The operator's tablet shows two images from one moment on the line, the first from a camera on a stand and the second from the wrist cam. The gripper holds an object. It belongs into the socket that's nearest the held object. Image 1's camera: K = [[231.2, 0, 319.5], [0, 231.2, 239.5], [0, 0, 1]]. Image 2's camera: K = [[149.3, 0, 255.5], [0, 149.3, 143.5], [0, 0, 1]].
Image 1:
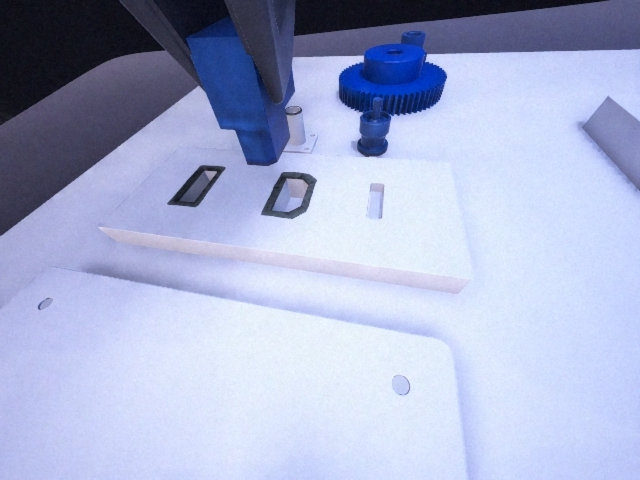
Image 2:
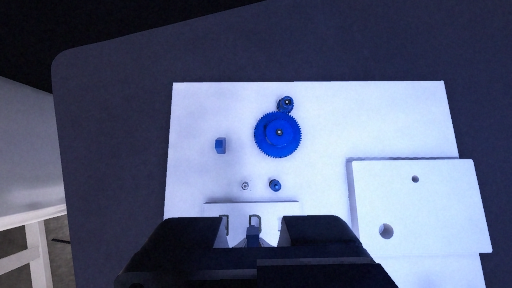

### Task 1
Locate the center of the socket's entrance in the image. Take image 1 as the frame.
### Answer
(291, 193)
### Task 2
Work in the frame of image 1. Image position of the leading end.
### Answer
(271, 148)
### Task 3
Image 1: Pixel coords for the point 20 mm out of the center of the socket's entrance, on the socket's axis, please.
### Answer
(279, 138)
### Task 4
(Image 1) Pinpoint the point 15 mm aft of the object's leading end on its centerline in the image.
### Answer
(256, 89)
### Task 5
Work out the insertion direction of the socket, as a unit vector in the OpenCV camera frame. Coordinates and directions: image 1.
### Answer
[0.07, 0.61, 0.79]
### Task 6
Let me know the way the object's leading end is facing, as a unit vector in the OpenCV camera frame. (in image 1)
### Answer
[0.06, 0.60, 0.80]
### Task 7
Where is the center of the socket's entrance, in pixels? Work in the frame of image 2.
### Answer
(255, 224)
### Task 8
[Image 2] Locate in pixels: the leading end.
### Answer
(252, 233)
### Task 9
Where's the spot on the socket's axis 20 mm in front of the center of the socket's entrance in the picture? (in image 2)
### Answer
(255, 232)
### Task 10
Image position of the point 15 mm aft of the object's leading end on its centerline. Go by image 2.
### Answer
(252, 240)
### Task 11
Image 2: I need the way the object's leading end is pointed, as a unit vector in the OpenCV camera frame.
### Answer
[-0.02, 0.13, 0.99]
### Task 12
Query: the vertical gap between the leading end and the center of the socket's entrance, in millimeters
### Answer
18
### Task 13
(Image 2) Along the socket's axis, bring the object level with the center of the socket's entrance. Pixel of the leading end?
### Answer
(253, 226)
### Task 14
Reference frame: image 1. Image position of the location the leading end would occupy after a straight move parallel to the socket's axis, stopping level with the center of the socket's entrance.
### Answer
(283, 195)
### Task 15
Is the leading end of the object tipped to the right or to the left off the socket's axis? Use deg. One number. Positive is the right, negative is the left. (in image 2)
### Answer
-1
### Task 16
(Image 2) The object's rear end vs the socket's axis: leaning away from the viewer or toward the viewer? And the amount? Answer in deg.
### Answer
1 degree away
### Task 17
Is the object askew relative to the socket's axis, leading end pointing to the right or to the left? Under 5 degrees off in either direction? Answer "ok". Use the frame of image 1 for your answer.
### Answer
ok
